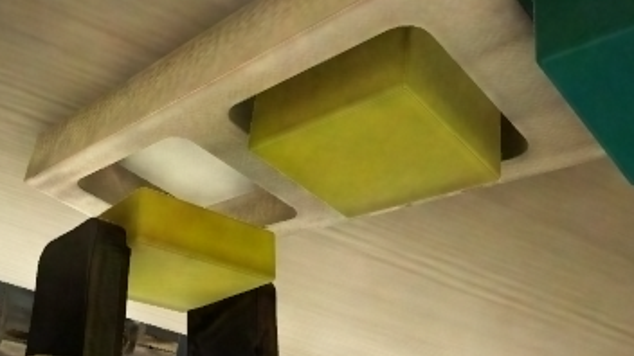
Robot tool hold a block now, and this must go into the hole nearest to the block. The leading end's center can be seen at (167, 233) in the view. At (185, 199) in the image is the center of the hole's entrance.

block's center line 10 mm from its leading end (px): (164, 278)
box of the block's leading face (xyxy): [62, 183, 277, 270]
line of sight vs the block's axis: 67°
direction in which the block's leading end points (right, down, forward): [0.04, -0.92, 0.38]
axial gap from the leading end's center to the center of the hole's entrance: 14.5 mm
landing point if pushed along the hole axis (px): (179, 173)
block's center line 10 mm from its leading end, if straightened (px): (158, 277)
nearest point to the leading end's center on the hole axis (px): (173, 255)
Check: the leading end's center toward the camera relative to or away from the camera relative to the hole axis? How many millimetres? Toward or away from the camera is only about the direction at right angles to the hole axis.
toward, 11.6 mm
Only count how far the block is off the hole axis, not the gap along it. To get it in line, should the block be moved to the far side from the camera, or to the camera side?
To the far side from the camera, 11.6 mm.
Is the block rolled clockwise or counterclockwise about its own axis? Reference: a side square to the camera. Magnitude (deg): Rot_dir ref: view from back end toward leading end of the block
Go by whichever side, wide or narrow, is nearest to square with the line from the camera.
clockwise, 33°
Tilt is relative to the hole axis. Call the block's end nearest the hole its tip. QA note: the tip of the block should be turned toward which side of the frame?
Right
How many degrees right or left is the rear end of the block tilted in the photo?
8° right.
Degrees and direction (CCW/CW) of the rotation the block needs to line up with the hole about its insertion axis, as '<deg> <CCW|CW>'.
6 CW
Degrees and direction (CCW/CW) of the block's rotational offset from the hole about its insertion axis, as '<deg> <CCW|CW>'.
6 CCW
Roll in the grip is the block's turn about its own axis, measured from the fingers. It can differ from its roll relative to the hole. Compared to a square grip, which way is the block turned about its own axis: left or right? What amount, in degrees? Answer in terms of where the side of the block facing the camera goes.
left, 5°
